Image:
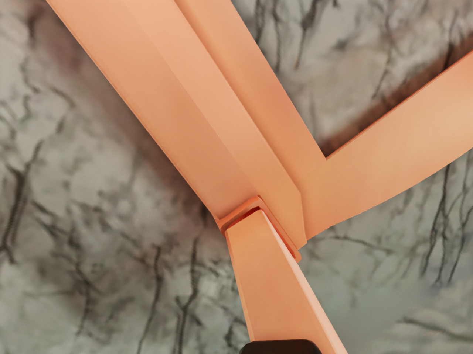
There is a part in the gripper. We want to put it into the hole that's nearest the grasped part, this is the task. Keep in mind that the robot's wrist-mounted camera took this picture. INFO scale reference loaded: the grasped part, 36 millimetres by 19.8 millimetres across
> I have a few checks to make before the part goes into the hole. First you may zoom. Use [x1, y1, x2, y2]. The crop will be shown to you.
[180, 164, 370, 354]
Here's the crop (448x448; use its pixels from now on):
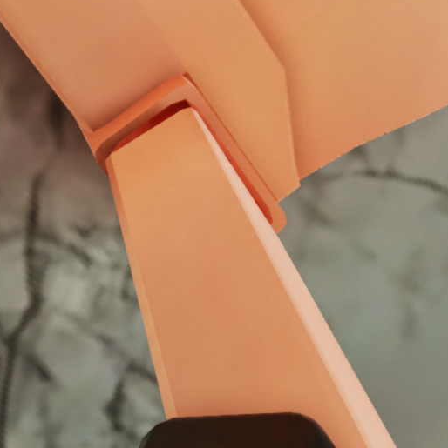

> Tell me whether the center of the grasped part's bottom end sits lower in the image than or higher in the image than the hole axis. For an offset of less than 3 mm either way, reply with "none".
none

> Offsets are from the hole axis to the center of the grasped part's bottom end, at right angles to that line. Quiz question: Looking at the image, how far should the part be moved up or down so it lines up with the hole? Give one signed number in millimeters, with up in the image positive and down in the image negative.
-1.1 mm

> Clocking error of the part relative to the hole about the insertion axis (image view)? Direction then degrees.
CW 2 deg

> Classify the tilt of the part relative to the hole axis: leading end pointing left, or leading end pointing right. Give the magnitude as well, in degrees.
right, 7°

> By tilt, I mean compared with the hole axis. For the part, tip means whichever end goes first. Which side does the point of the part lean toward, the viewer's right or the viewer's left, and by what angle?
The viewer's right, 7°

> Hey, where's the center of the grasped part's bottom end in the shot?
[195, 204]

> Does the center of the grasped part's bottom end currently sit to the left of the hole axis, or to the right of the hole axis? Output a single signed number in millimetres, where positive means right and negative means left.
-2.6

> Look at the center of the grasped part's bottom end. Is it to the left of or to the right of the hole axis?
left

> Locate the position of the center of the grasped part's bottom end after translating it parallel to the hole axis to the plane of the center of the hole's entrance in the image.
[181, 185]

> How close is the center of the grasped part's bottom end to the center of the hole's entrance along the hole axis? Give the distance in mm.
9.0 mm

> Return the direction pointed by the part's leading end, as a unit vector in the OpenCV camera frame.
[-0.12, -0.27, 0.96]

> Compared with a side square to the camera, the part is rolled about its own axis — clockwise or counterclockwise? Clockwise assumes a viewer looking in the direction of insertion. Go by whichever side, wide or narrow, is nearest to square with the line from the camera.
counterclockwise

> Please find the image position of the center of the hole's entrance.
[194, 189]
